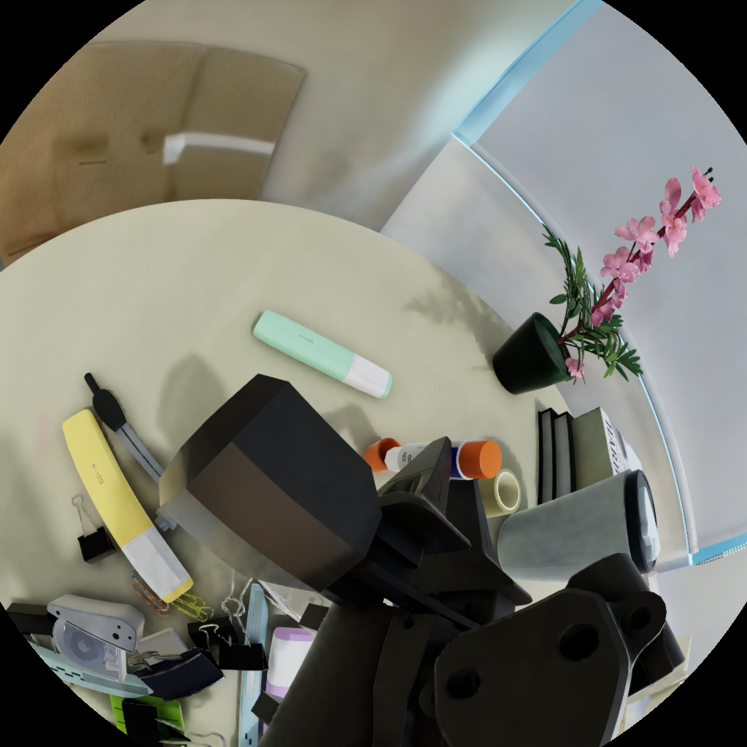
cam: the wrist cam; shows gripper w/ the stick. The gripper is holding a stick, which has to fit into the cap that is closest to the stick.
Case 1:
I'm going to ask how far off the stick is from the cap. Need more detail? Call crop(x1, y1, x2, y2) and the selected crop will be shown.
crop(350, 410, 450, 510)
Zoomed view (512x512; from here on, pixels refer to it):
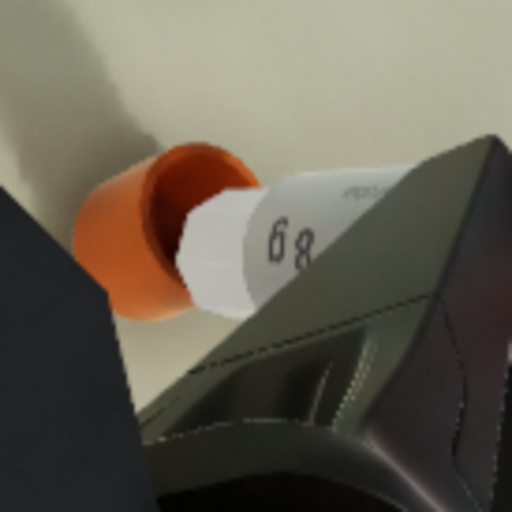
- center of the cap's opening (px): [208, 218]
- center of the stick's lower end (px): [230, 254]
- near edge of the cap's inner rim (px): [155, 240]
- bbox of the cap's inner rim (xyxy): [149, 153, 265, 285]
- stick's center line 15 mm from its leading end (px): [302, 256]
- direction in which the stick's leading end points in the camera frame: [-0.52, 0.22, 0.83]
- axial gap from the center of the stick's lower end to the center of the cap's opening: 4 mm
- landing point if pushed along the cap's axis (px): [212, 261]

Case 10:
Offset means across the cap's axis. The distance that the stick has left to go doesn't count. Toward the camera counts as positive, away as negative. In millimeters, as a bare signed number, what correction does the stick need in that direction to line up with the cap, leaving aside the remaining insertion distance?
-2

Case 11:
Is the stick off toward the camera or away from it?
toward

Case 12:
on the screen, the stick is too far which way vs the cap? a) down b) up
a

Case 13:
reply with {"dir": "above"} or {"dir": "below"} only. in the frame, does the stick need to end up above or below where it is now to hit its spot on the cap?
{"dir": "above"}

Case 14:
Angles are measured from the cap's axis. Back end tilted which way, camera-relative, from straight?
Toward the camera.

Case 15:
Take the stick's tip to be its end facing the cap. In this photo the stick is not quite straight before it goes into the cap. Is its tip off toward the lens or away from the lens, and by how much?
Away from the lens, 4.3°

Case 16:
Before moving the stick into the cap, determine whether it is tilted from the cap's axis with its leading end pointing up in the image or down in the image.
up
